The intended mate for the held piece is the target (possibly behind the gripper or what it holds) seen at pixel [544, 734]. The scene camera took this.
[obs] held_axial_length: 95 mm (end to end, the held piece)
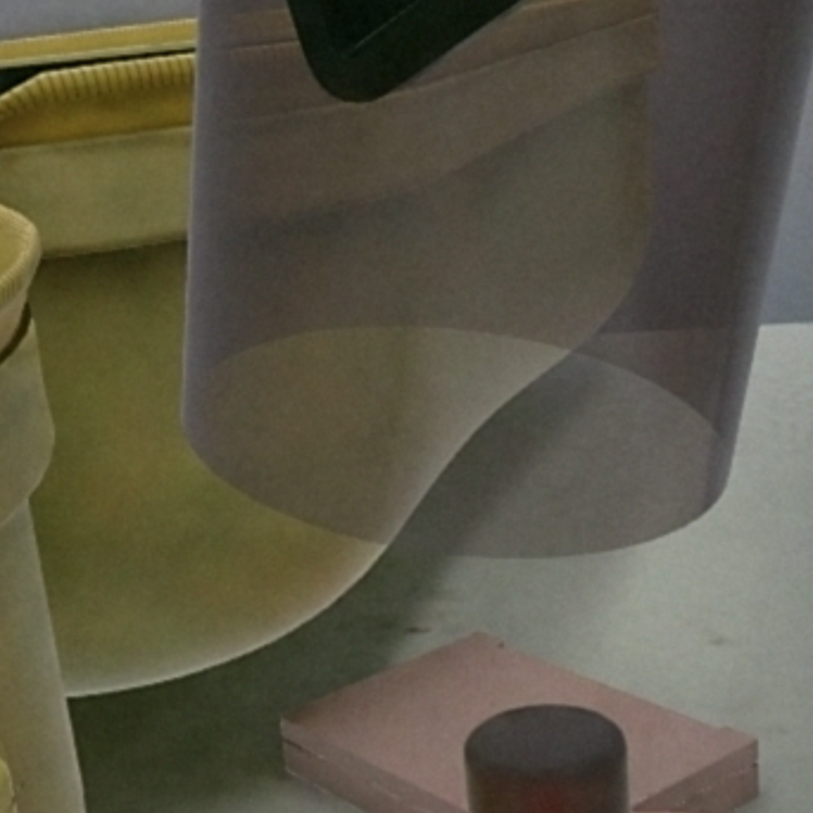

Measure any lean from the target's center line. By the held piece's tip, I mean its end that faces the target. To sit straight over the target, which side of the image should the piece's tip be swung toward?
Right
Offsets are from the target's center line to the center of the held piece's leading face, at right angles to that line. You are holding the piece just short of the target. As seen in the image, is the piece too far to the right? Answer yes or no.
No
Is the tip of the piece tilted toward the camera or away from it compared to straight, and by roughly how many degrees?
Away from the camera, 7°
